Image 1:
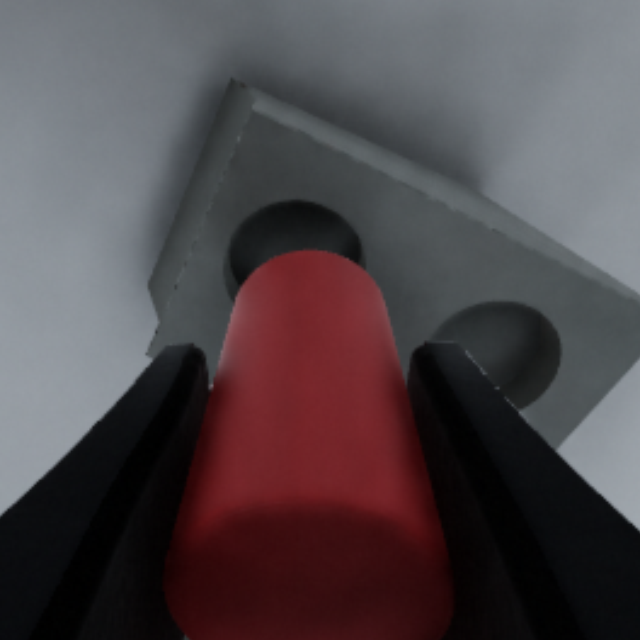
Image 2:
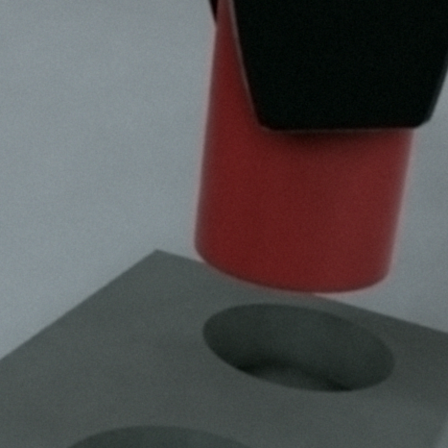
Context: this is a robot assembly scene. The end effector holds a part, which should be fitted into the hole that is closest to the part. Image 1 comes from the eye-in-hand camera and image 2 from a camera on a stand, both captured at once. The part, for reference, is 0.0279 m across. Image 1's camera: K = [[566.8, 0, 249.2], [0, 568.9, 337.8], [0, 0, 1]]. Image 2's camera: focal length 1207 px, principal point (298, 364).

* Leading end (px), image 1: (308, 321)
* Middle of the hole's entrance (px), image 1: (293, 271)
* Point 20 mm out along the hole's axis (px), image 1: (293, 311)
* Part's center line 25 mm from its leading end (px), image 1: (307, 400)
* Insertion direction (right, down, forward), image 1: [0.08, -0.45, 0.89]
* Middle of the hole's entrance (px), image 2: (299, 344)
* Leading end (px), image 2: (292, 257)
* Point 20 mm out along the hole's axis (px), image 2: (324, 218)
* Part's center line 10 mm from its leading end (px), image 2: (301, 188)
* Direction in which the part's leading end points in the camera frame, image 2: [-0.13, 0.90, 0.42]
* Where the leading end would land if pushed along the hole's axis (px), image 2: (274, 350)
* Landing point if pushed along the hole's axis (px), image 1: (307, 291)
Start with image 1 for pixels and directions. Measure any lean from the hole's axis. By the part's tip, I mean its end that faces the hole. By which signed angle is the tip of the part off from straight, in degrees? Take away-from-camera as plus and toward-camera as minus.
-2°
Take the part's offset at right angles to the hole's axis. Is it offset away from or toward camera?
Away
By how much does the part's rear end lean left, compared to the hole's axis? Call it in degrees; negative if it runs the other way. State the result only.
1
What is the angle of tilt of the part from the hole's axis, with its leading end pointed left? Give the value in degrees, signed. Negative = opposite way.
-1
